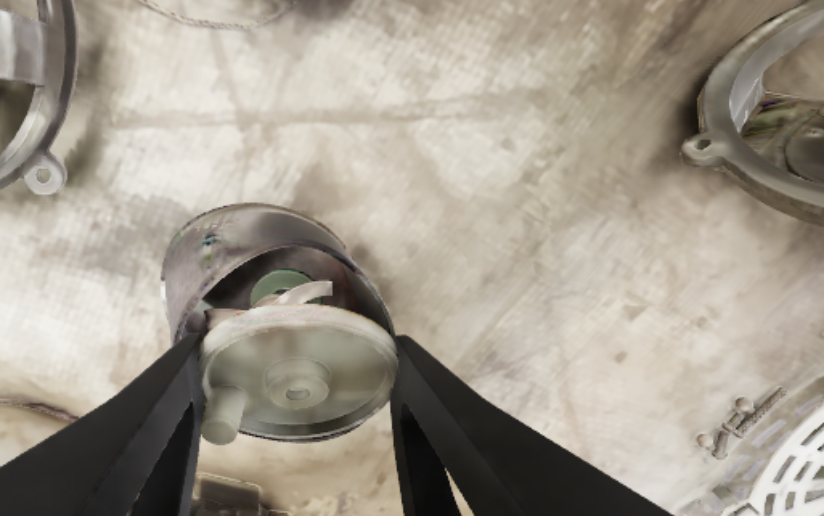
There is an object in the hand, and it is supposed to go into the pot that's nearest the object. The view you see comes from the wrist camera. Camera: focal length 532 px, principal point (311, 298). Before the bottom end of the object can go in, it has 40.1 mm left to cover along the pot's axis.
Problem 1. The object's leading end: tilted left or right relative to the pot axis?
Right
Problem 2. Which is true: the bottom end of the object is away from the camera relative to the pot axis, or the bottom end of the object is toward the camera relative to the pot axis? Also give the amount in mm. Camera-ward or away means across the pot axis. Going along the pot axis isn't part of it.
24 mm toward
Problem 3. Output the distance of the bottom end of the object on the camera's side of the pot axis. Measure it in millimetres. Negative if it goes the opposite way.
24
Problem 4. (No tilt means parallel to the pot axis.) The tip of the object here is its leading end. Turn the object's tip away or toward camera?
away
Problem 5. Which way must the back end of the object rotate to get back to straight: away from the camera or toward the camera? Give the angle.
Toward the camera, 18.3°
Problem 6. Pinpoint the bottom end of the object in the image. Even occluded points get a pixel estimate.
(297, 365)
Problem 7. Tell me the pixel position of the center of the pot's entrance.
(291, 354)
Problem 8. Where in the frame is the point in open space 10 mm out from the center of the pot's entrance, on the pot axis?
(292, 373)
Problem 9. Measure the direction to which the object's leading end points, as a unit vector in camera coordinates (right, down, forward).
[-0.04, -0.72, 0.69]
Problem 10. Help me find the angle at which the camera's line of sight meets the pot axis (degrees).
33.8
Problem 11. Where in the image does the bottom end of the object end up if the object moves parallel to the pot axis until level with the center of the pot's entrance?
(291, 286)
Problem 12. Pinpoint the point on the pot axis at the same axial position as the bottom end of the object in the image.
(297, 446)
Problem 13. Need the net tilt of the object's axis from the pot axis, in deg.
18.4
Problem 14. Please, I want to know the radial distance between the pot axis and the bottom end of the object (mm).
24
